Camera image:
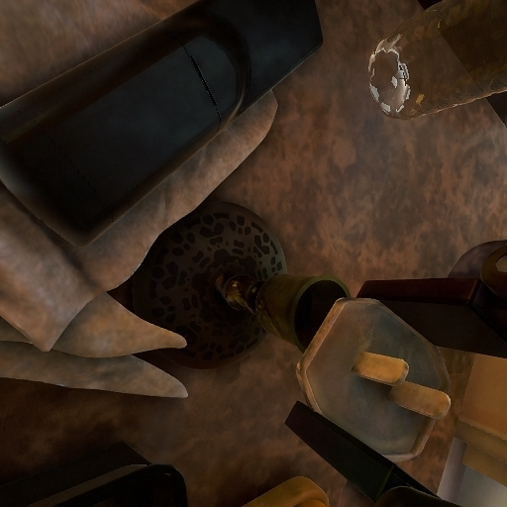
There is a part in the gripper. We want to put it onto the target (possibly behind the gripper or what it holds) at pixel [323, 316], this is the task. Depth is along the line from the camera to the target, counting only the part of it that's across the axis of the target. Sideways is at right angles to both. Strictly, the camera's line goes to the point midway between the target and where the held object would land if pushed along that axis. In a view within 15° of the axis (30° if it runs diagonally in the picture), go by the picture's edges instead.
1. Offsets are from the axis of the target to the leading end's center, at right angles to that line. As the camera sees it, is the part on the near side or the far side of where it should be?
the near side
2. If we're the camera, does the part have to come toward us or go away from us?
away from us
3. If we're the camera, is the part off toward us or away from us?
toward us
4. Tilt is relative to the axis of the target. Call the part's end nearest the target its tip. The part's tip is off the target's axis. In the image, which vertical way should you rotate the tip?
Up
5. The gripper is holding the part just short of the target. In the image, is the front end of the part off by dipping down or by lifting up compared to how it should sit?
down
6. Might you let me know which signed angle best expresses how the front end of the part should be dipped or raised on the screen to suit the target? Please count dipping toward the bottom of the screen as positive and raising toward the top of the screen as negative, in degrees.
-6°
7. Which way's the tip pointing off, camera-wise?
Away from the camera.
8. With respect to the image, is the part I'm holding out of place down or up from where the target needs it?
down
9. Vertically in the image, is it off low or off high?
Low
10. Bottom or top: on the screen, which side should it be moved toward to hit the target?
top
